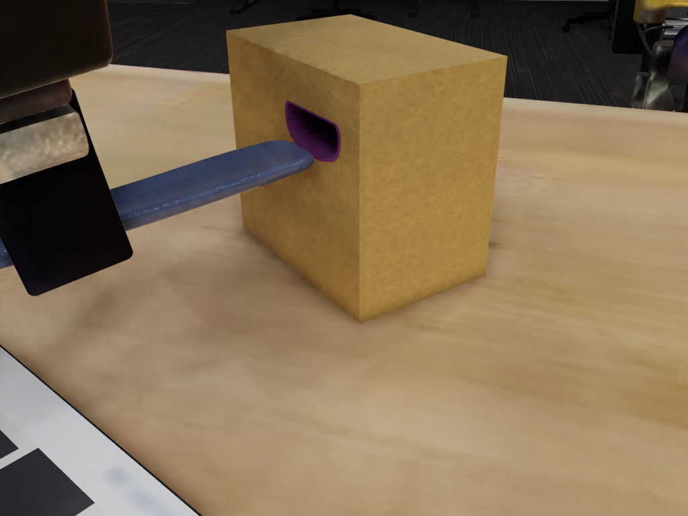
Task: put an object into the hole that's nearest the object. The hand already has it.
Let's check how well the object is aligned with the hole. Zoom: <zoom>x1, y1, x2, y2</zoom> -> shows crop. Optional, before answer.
<zoom>90, 0, 420, 330</zoom>
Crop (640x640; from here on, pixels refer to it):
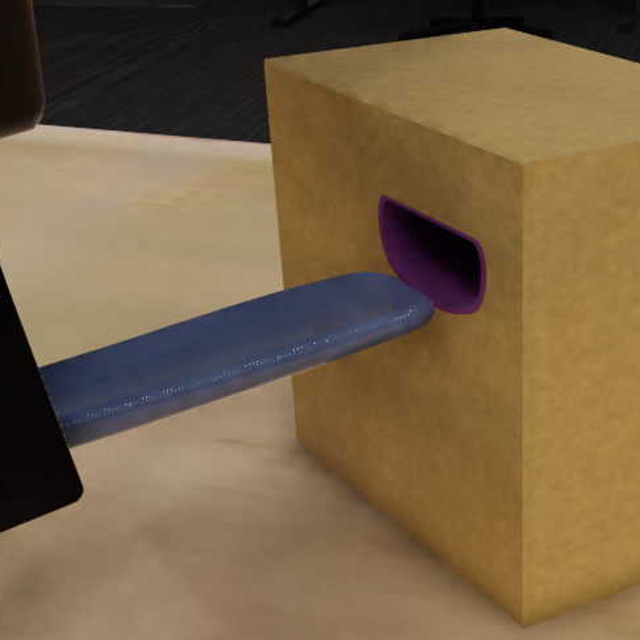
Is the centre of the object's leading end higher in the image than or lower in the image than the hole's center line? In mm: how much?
3.7 mm lower
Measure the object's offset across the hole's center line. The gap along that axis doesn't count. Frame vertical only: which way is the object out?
Toward the bottom
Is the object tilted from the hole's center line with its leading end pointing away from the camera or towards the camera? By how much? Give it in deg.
3° towards
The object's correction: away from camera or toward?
Toward the camera.
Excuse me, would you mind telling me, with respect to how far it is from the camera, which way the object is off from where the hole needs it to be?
Too far from the camera
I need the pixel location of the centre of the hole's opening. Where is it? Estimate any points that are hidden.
x=429, y=261
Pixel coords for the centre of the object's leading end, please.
x=418, y=294
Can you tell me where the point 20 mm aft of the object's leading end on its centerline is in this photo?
x=276, y=341
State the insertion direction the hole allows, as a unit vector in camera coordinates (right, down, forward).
[0.84, -0.27, 0.47]
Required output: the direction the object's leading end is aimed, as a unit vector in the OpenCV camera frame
[0.84, -0.35, 0.42]
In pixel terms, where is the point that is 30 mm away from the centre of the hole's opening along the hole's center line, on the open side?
x=207, y=310
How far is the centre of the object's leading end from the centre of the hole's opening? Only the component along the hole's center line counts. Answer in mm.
1.6 mm
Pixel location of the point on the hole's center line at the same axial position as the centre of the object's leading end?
x=418, y=264
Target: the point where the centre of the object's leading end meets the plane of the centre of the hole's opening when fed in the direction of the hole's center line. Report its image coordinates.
x=429, y=292
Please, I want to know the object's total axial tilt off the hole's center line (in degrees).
6
